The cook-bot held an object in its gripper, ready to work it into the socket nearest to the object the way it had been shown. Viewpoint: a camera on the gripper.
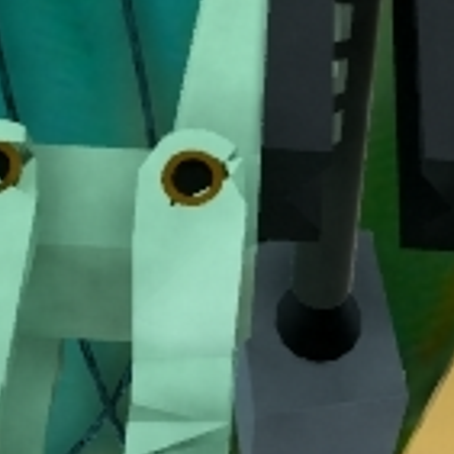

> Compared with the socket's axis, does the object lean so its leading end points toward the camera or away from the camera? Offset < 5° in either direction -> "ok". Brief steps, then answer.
If it were straight, the object would be seen about 28° from end-on
It's seen about 45° from end-on
Its back end leans 45 - 28 = 17° away from the camera, so its leading end points toward the camera
So: toward

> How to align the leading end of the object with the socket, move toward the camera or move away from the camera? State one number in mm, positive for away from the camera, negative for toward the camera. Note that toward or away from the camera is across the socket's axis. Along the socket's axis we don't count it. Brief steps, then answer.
Leading end at (320, 289), socket at (318, 319)
Gap along the axis ≈ 7.5 mm
Pushed straight in, it lands at (317, 310)
Its miss has a component of 8.6 px away from the camera
Scale that way ≈ 5.36 px/mm
Offset = 8.6 / 5.36 = 1.6 mm
So: -1.6
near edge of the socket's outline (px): (312, 362)
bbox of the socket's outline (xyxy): [275, 279, 361, 362]
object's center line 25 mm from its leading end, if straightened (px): (331, 211)
